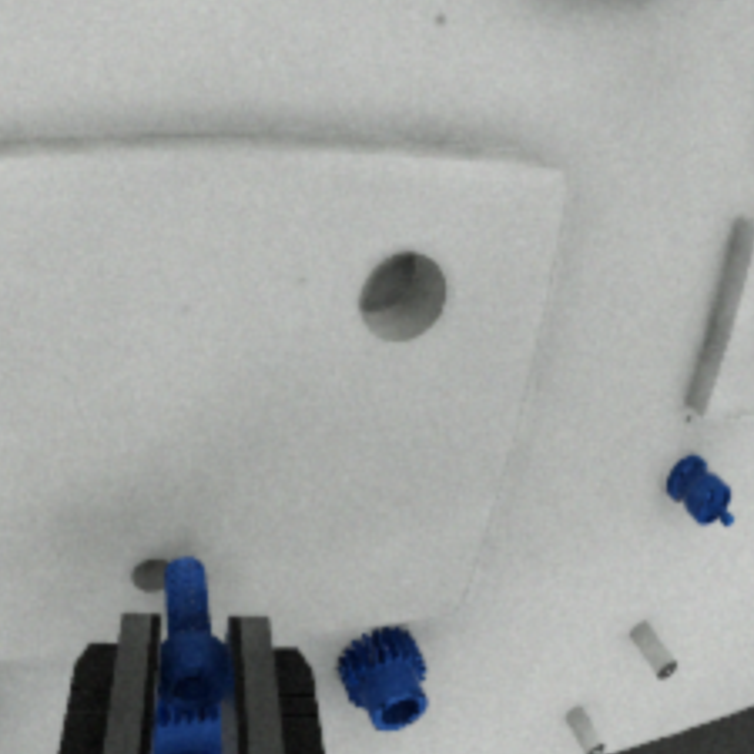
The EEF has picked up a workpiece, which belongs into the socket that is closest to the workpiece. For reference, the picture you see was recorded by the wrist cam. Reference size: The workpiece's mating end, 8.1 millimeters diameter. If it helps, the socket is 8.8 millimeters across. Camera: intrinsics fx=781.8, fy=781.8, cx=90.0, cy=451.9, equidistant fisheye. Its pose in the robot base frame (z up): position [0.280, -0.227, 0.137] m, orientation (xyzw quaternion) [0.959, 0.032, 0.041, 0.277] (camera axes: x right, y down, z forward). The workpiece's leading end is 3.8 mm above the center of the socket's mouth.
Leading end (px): [184, 571]
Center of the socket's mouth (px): [154, 575]
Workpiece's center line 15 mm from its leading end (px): [189, 629]
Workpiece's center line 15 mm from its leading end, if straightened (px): [197, 625]
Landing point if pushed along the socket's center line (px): [182, 559]
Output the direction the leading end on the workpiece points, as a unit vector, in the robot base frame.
[0.09, 0.08, -0.99]
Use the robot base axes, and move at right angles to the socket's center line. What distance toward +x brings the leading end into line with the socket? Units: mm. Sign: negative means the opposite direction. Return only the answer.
-5
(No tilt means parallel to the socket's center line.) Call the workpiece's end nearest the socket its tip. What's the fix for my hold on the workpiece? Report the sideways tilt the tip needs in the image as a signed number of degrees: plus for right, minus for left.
-6°
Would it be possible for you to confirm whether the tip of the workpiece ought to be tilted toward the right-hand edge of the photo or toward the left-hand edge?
It ought to be tilted toward the left-hand edge.
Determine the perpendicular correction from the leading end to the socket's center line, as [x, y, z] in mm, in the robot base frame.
[-5.1, -4.5, 0.0]
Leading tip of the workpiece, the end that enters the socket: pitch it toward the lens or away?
Away
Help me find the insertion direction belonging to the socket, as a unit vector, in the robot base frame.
[0.00, 0.00, -1.00]
